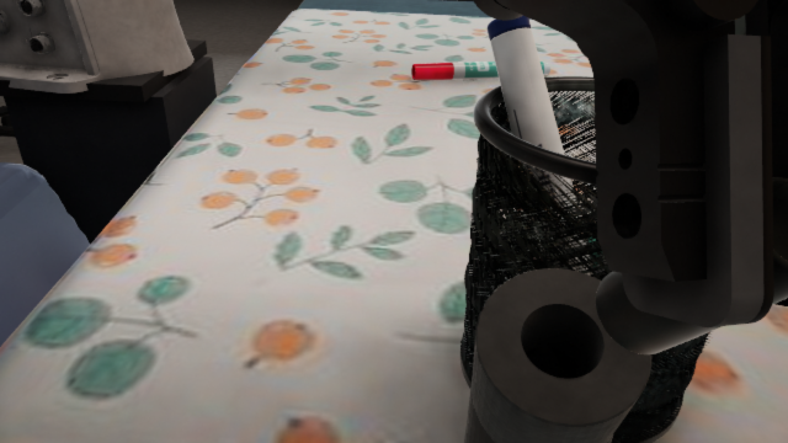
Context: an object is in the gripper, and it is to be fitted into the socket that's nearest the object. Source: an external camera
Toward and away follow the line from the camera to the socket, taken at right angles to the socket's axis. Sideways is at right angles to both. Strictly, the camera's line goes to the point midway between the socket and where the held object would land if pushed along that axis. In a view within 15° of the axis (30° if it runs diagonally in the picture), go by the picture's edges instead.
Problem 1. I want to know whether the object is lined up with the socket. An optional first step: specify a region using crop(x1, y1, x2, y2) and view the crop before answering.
crop(368, 23, 788, 443)
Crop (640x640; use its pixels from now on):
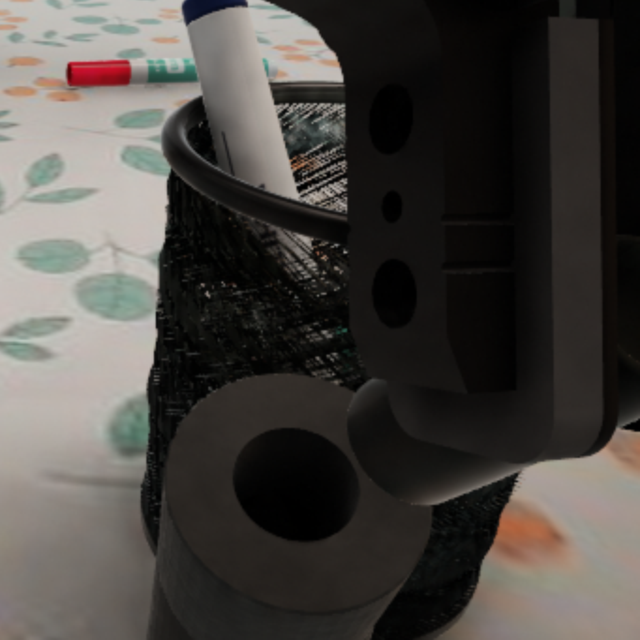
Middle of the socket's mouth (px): x=295, y=482
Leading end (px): x=407, y=438
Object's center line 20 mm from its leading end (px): x=512, y=384
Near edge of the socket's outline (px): x=271, y=534
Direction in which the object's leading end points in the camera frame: [-0.21, 0.43, 0.88]
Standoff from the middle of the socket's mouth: 18 mm
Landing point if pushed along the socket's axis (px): x=377, y=496
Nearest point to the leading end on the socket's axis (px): x=316, y=423

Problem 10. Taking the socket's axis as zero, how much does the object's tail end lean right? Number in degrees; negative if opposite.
20

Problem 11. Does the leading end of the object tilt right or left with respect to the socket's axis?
Left

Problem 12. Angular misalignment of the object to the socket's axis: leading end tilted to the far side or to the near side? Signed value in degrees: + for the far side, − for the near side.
0

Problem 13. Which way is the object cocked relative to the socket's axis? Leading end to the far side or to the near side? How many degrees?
0°
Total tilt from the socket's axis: 20°
